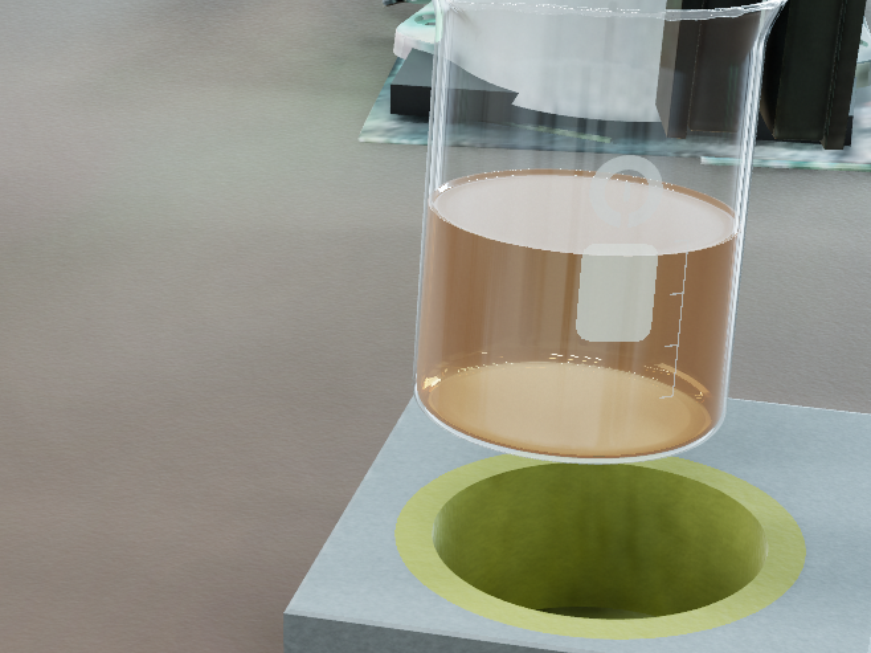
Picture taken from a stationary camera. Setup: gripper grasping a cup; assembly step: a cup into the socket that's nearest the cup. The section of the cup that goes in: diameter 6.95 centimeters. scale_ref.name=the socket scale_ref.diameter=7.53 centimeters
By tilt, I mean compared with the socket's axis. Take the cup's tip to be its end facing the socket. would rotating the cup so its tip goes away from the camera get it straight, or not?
yes
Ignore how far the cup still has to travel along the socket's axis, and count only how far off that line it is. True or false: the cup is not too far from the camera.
False
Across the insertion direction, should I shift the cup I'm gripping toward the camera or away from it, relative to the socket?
I should shift it toward the camera.
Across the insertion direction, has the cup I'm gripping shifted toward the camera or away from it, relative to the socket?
It has shifted away from the camera.
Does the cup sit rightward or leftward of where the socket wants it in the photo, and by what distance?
Leftward, 8.4 mm
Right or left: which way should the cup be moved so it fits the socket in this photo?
right
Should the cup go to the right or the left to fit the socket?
It should go to the right.
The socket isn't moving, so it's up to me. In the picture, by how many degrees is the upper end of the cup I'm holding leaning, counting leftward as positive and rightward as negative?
-2°
